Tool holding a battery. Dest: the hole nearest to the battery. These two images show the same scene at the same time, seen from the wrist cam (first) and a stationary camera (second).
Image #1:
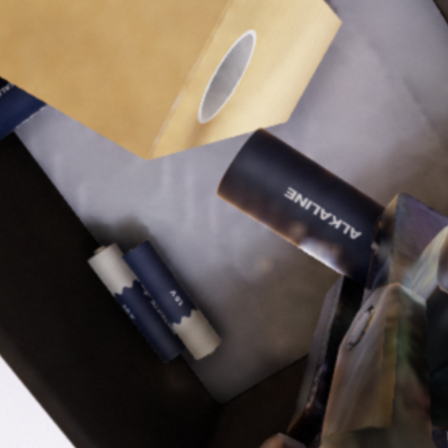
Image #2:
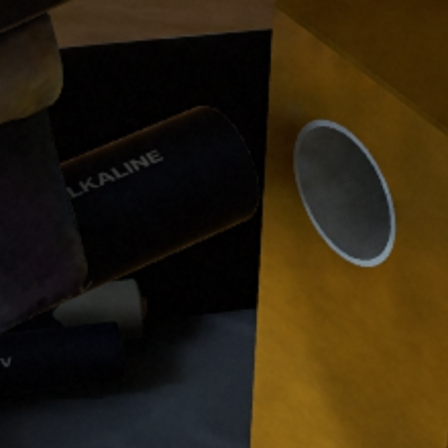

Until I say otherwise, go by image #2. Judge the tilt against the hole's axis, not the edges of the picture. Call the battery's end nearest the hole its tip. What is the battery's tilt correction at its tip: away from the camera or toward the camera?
The tip needs 3.2° away from the camera.
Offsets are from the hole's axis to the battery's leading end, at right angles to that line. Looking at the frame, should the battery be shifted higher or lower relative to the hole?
Lower
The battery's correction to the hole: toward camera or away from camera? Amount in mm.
Toward camera, 7 mm.
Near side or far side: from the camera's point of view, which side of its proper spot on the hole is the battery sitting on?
Far side
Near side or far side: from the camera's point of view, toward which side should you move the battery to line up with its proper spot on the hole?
Near side
